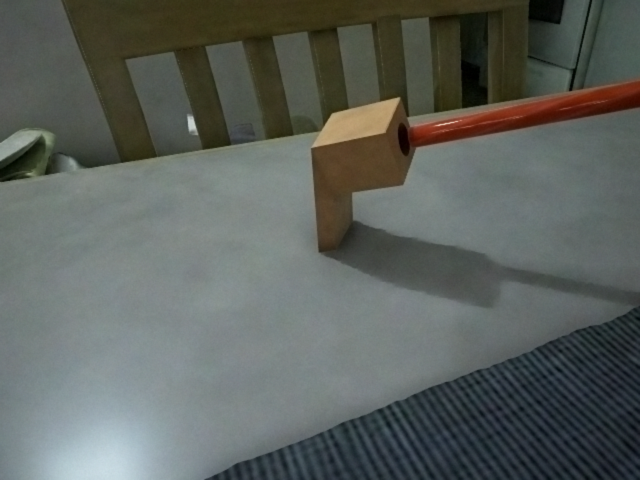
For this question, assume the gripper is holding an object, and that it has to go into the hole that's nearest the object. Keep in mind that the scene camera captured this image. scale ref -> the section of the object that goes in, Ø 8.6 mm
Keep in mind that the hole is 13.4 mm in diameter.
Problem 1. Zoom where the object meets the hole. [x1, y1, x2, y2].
[380, 100, 480, 200]
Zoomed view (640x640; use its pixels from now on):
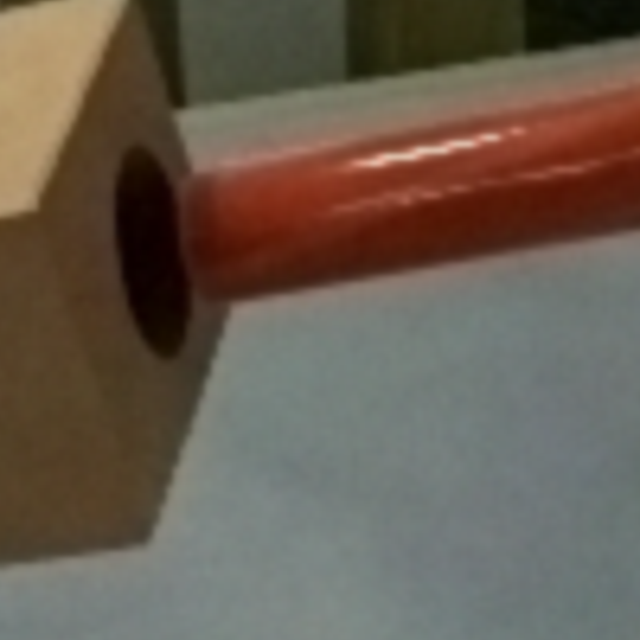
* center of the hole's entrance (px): (153, 253)
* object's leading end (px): (198, 240)
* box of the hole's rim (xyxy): [114, 144, 190, 361]
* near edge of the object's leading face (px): (178, 244)
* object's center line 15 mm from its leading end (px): (437, 195)
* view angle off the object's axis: 73.9°
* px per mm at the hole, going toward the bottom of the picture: 16.3
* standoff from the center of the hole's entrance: 0.002 m
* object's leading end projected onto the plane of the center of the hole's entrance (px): (171, 245)
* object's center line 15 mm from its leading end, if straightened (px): (435, 194)
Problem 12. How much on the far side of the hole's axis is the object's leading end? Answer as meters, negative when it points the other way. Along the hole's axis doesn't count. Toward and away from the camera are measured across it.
0.004
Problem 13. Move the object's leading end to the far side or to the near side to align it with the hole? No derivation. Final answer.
near side
